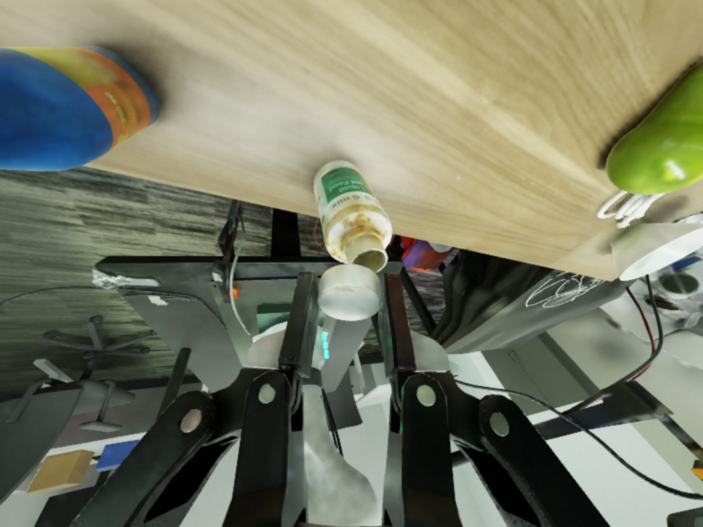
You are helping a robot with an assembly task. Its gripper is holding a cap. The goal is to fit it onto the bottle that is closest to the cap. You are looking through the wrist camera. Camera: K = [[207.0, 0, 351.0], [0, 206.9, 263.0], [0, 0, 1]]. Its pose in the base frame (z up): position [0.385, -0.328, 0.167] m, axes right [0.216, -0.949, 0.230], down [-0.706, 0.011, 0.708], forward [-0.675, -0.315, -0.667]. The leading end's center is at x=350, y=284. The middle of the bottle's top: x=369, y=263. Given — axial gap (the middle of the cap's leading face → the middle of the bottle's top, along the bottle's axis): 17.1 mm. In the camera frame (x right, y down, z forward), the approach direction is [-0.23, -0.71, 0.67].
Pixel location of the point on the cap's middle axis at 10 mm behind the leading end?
x=349, y=302

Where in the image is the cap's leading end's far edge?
x=356, y=300

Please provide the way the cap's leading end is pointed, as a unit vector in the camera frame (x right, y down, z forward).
[0.03, -0.71, 0.70]

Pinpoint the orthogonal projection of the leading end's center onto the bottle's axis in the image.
x=379, y=288

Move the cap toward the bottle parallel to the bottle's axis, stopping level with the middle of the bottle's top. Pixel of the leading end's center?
x=342, y=258

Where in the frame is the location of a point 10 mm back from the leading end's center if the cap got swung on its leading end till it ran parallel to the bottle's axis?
x=355, y=302

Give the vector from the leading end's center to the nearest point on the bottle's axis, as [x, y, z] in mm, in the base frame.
[-4.1, -15.9, 0.0]

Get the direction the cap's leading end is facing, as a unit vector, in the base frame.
[0.04, -0.25, -0.97]

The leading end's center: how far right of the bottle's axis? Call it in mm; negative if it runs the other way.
-12.3

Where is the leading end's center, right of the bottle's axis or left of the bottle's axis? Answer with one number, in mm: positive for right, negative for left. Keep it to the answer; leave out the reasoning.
-12.3

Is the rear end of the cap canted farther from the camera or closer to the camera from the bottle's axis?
Closer

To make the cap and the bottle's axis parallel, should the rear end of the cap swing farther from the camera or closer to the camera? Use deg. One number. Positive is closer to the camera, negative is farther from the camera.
-5

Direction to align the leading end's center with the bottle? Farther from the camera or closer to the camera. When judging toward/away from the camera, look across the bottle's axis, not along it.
Farther

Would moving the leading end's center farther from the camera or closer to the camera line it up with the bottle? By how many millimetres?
Farther, 10.9 mm

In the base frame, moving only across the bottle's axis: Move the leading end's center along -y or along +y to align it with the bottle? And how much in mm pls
-y, 15.9 mm

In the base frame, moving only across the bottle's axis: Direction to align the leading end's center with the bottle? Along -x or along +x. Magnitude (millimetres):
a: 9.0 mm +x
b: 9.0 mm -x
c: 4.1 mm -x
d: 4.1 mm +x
c

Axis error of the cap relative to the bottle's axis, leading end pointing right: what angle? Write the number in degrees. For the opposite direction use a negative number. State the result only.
14
